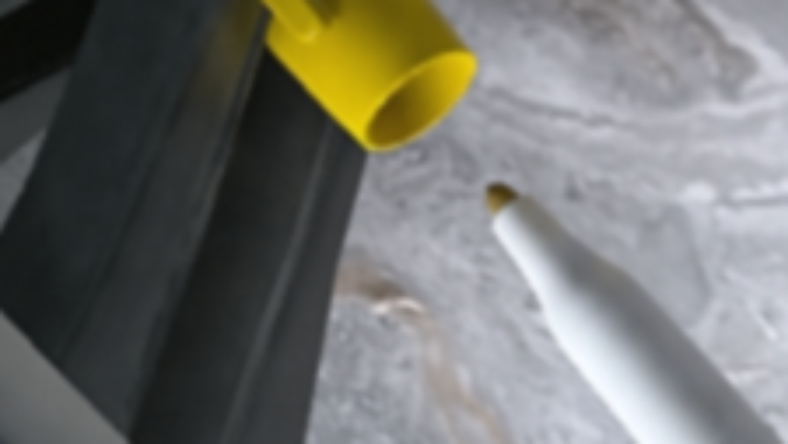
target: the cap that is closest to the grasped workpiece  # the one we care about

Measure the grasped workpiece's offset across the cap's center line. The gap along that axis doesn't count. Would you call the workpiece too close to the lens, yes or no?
No
